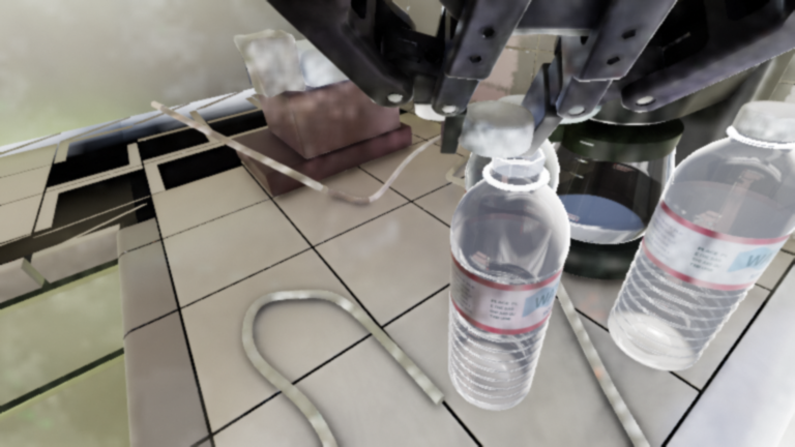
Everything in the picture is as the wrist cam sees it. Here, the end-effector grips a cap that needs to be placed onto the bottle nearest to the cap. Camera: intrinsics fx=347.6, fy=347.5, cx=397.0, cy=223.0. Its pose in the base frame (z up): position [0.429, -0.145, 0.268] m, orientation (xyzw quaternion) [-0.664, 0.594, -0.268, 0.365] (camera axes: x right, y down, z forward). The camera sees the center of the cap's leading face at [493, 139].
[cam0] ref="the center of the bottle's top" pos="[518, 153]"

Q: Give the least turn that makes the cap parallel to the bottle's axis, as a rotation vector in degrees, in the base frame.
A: [-5, 5, 0]
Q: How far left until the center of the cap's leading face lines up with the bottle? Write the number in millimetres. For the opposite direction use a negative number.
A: -11
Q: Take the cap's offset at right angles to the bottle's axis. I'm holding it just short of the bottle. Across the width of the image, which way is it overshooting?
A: To the left.
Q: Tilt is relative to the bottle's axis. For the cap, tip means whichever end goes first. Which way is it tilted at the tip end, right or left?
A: left
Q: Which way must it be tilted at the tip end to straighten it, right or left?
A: right
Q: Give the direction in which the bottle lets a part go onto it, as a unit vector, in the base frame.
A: [0.00, 0.00, -1.00]
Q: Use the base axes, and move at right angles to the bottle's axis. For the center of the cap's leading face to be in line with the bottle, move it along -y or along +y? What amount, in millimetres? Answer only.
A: 14 mm -y
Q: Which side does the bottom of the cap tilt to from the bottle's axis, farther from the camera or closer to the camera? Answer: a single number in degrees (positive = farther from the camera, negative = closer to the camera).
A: 4.1
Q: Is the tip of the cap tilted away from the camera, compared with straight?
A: Yes
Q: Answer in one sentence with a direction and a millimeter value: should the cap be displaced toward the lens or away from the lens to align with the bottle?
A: It should be displaced 21 mm away from the lens.
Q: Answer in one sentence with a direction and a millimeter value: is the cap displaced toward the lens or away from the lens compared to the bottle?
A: It is displaced 21 mm toward the lens.
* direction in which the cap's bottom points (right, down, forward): [0.01, 0.75, 0.67]
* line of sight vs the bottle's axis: 65.1°
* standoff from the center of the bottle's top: 15 mm
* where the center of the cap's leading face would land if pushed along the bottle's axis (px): [490, 172]
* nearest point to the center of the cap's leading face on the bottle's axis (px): [522, 122]
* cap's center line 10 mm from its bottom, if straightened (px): [495, 116]
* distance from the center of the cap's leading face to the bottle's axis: 24 mm
